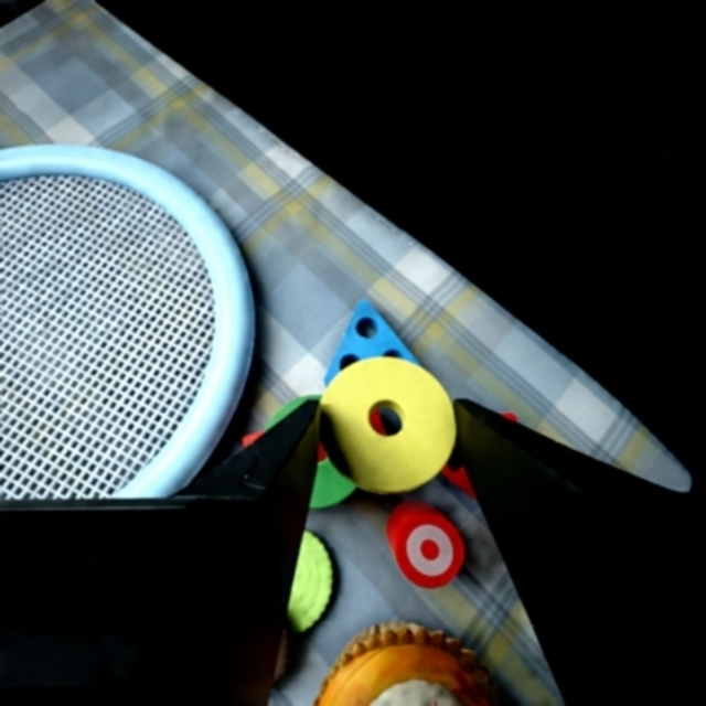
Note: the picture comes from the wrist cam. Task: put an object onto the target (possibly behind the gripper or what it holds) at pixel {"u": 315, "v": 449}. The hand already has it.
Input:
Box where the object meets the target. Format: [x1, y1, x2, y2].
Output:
[230, 260, 580, 610]
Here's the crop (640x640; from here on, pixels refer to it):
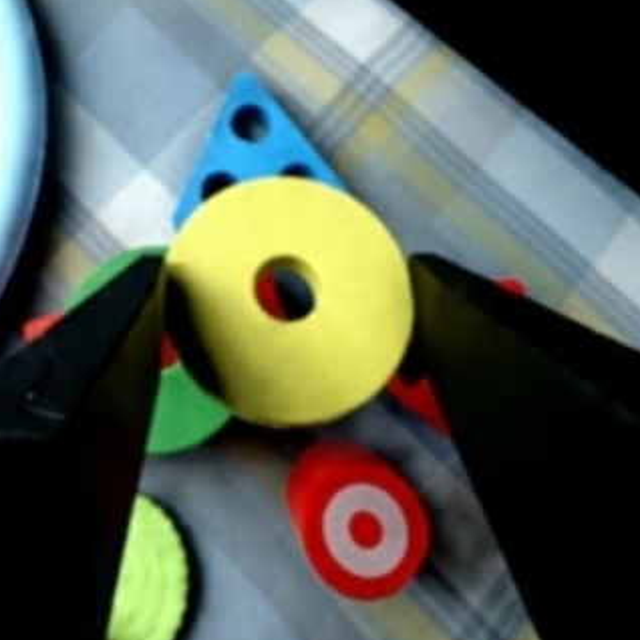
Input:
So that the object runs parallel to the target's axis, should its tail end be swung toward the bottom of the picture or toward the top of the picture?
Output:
Down
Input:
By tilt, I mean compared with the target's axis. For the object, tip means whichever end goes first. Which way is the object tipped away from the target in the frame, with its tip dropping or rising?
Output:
dropping
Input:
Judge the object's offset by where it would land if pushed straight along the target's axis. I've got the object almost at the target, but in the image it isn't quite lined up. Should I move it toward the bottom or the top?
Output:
bottom
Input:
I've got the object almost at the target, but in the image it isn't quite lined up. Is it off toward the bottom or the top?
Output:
top
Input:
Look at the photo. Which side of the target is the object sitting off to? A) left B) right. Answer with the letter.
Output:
B
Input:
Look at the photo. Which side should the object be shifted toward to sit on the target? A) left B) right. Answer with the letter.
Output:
A
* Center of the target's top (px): (156, 345)
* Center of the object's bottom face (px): (283, 300)
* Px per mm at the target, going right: 4.6
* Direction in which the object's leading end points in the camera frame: [-0.02, 0.48, 0.88]
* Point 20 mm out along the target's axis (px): (147, 348)
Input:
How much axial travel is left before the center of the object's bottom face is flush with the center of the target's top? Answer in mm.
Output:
Can't tell exactly when looking along the axis: roughly 21 to 36 mm. A look from the side would help.
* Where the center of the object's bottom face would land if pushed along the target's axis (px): (270, 305)
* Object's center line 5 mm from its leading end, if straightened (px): (286, 299)
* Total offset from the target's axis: 27 mm
